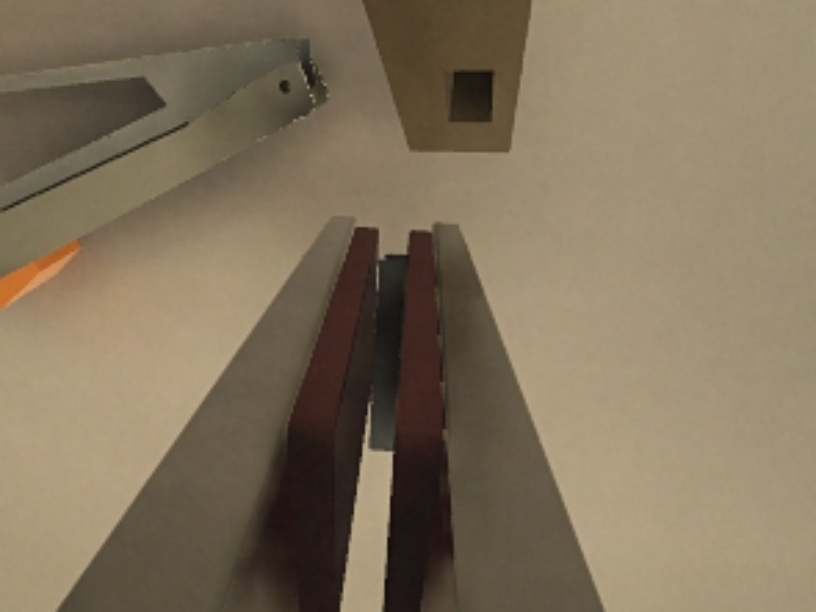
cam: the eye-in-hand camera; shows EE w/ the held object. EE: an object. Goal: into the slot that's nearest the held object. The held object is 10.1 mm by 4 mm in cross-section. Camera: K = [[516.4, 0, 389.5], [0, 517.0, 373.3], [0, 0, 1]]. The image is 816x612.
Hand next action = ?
Tilt the object's tail end 16° towards the camera, pivoting on its leading end. Roll it 9° counterclockwise, as seen from its tail end. Move the object 7.1 mm right and 9.2 mm towards the camera. Then slide it straight in.

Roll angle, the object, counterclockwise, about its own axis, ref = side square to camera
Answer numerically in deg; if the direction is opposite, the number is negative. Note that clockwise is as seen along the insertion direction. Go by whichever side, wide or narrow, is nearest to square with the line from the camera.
1

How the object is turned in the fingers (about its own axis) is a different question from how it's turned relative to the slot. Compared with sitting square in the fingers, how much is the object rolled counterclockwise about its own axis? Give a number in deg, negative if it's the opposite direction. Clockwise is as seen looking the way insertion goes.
0
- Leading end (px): (396, 256)
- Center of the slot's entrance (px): (469, 99)
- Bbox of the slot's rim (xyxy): [442, 70, 494, 122]
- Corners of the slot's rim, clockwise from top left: (442, 70), (494, 70), (491, 122), (449, 122)
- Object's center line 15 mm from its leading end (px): (389, 364)
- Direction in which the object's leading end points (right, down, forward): [0.06, -0.95, -0.29]
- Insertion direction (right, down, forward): [0.09, -1.00, -0.02]
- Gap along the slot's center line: 16.6 mm
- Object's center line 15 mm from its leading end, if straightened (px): (386, 369)
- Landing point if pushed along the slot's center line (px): (407, 130)
